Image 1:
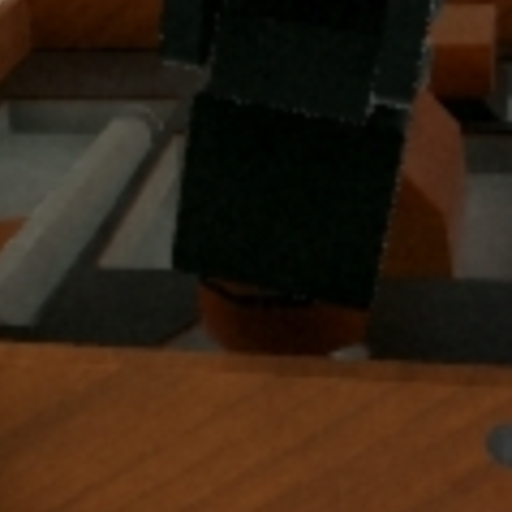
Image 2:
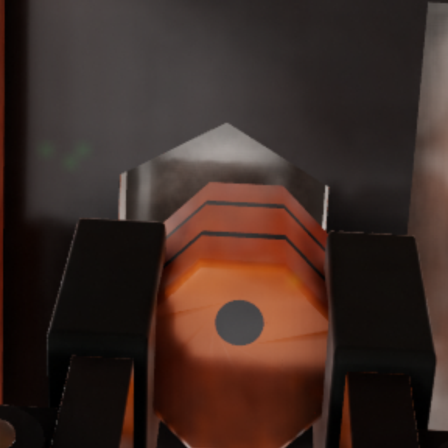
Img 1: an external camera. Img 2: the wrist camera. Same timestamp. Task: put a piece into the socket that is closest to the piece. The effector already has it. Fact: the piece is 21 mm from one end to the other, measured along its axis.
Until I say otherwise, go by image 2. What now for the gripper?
Move the piece 2.0 mm left and 1.9 mm toward the camera. Then guide it straight in.
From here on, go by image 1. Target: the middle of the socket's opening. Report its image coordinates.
(263, 346)
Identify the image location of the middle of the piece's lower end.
(286, 328)
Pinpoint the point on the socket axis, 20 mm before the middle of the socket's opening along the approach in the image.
(250, 149)
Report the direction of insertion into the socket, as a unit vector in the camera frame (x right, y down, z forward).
[0.11, 0.93, 0.34]
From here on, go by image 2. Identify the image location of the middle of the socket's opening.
(221, 238)
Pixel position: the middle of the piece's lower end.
(242, 265)
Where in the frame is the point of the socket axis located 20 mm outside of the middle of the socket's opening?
(210, 325)
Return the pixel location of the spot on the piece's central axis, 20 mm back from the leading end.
(237, 356)
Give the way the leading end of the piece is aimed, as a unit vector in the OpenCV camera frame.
[0.05, -0.26, 0.96]
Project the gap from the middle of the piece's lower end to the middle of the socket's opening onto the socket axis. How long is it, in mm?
1.0 mm
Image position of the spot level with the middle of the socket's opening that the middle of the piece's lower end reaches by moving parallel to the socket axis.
(242, 261)
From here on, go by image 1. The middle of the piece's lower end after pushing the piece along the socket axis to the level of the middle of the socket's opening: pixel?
(287, 338)
